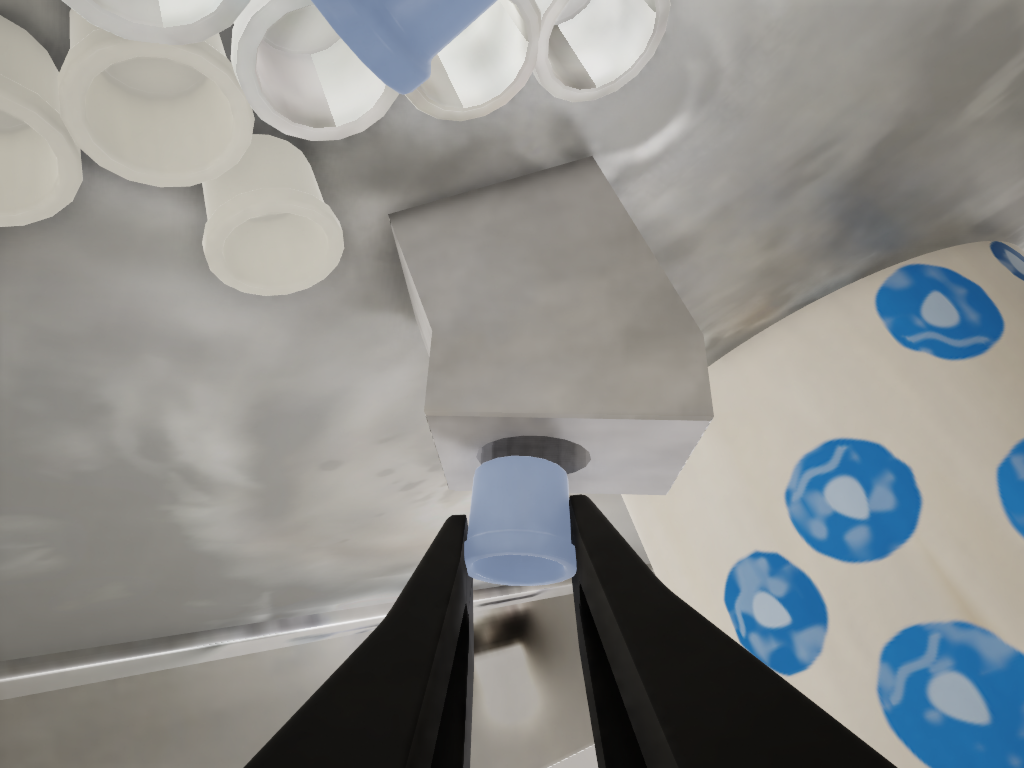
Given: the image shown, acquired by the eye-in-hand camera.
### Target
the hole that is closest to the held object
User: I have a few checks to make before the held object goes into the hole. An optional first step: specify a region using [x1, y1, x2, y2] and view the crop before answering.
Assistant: [410, 410, 630, 630]
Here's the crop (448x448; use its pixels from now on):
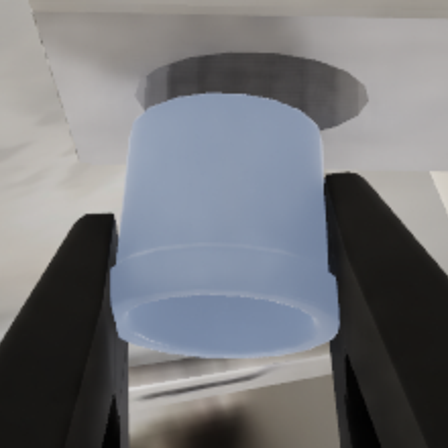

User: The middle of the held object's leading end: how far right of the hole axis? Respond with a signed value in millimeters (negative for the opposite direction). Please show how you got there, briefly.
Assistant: Leading end at x=225, y=132, hole at x=251, y=98
Gap along the axis ≈ 3.3 mm
Pushed straight in, it lands at x=226, y=97
Its miss has a component of 24.9 px left
Scale that way ≈ 11.29 px/mm
Offset = 24.9 / 11.29 = 2.2 mm
=> -2.2

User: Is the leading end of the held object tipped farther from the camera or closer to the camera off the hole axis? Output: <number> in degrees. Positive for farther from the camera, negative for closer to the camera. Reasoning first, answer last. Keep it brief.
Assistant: Leading end at x=225, y=132
10 mm back along its center line: x=222, y=242
If it were straight, that would be at x=223, y=245
The difference has a component of 2.5 px closer to the camera
At about 3.24 px/mm, that's 2.5 / 3.24 = 0.8 mm
Its back end leans asin(0.8 / 10) = 5° that way, so its leading end points farther from the camera
=> +5
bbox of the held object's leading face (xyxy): [130, 90, 320, 170]
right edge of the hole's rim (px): x=368, y=101
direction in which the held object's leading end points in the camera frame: [0.03, -0.84, 0.54]
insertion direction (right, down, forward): [0.03, -0.88, 0.47]
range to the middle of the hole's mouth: 11.8 cm
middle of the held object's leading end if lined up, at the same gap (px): x=250, y=133
